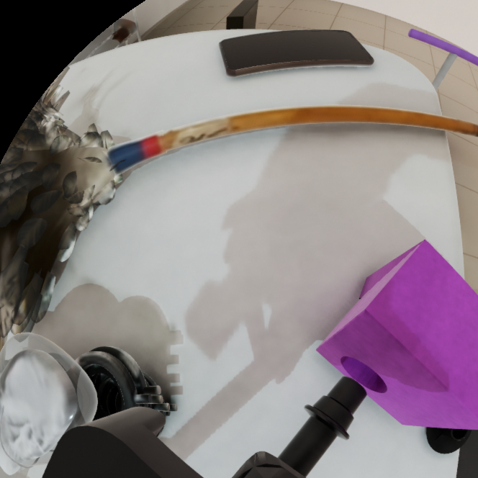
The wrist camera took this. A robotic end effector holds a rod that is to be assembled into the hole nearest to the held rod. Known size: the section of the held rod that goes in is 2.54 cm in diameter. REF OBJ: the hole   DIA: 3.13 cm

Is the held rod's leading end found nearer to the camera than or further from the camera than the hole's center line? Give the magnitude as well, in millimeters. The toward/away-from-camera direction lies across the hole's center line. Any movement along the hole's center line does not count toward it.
nearer, 17.0 mm
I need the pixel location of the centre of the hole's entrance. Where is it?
(363, 375)
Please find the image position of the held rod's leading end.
(354, 385)
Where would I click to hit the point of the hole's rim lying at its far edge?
(358, 382)
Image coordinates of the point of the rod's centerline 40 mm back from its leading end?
(303, 452)
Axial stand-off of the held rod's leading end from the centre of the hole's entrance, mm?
12.5 mm
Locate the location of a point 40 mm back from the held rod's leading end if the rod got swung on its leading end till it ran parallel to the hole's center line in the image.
(303, 451)
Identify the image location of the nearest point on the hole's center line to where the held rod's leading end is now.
(350, 392)
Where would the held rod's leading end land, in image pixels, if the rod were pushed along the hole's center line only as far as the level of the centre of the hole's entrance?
(369, 366)
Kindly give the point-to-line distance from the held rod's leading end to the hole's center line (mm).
17.0 mm
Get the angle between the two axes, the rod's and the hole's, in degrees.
0°
